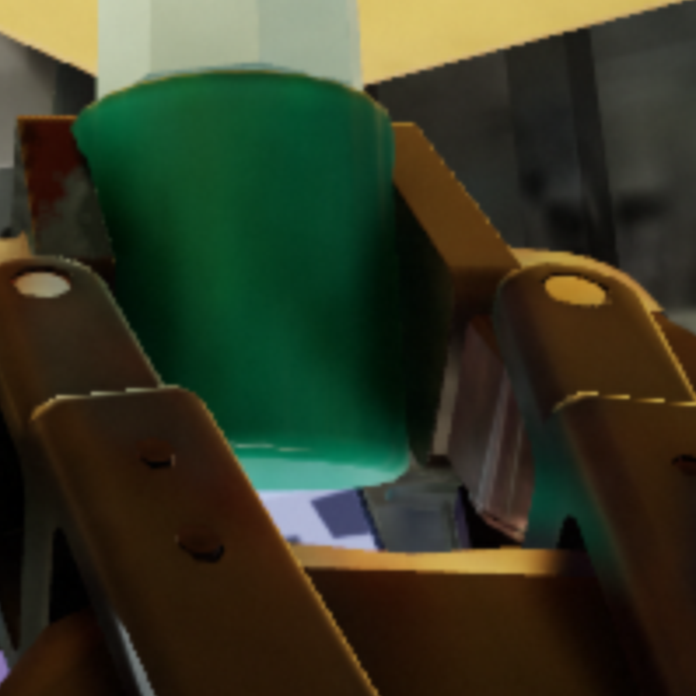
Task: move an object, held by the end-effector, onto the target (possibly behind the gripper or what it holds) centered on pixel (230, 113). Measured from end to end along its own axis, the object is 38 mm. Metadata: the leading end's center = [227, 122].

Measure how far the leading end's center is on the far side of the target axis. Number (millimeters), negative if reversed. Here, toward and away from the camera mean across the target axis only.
+0.5
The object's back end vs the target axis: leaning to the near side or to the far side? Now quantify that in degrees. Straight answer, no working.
far side, 1°
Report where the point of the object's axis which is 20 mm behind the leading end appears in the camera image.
[232, 299]
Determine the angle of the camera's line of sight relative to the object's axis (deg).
70°
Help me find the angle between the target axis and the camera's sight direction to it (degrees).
69°
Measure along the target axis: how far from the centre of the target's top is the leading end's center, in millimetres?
0.8 mm
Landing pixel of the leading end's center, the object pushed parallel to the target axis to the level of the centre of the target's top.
[226, 115]
